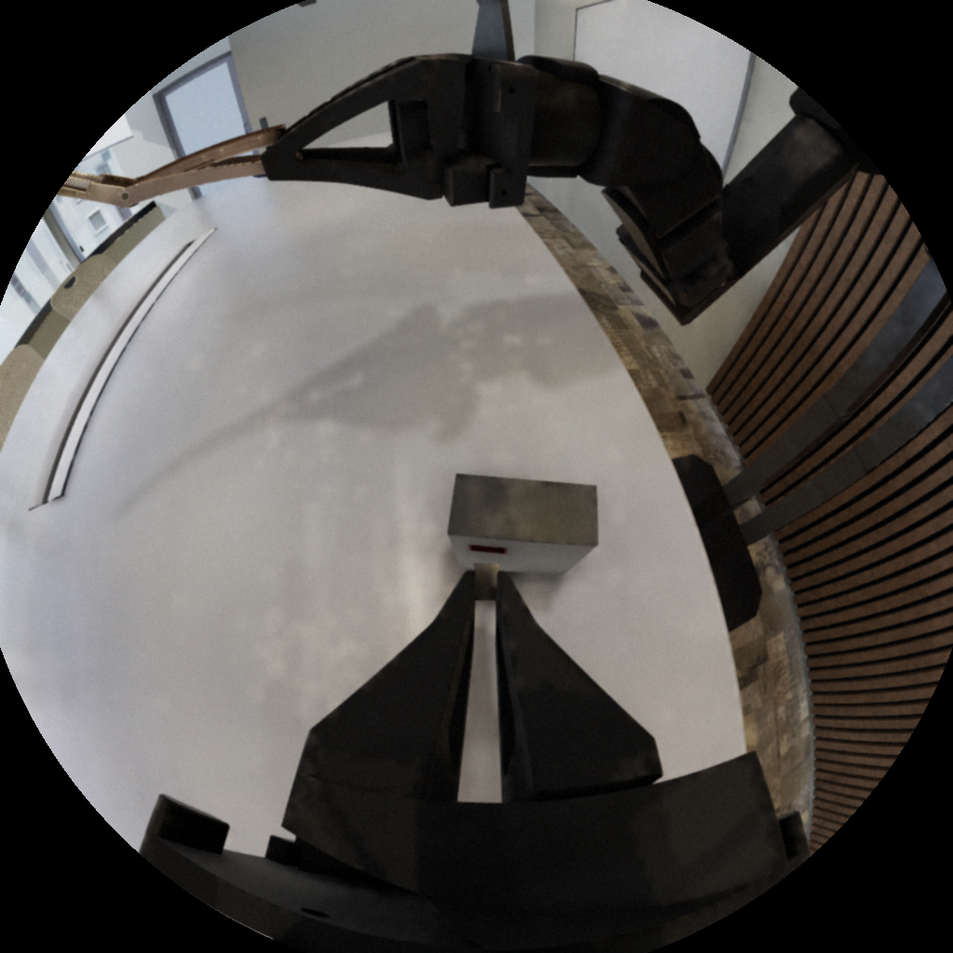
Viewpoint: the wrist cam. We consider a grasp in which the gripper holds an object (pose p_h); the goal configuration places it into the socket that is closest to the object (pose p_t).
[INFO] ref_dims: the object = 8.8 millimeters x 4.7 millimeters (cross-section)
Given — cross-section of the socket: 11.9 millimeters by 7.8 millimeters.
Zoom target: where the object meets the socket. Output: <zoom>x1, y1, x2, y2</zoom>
<zoom>440, 530, 550, 640</zoom>
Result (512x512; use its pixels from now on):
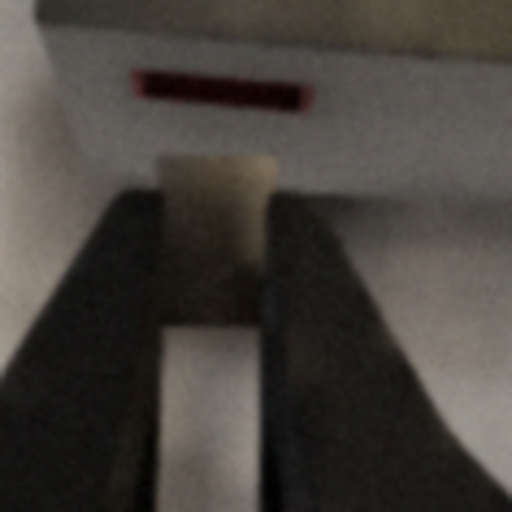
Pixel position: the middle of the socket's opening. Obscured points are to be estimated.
(222, 92)
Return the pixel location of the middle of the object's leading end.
(216, 153)
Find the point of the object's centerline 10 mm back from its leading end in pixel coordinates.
(213, 289)
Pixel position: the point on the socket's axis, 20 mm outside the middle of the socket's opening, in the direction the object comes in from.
(194, 356)
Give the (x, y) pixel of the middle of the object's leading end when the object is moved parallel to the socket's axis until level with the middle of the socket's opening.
(223, 83)
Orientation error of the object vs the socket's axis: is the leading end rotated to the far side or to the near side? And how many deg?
16 degrees to the near side
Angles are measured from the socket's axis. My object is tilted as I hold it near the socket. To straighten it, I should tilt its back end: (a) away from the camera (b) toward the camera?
b
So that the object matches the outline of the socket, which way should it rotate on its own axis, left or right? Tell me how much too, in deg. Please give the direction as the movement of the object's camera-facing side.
0 degrees
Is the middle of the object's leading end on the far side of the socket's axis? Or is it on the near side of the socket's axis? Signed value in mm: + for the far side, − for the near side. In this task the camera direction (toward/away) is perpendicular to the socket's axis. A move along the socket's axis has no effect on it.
-3
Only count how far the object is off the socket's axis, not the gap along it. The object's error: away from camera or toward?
Toward the camera.
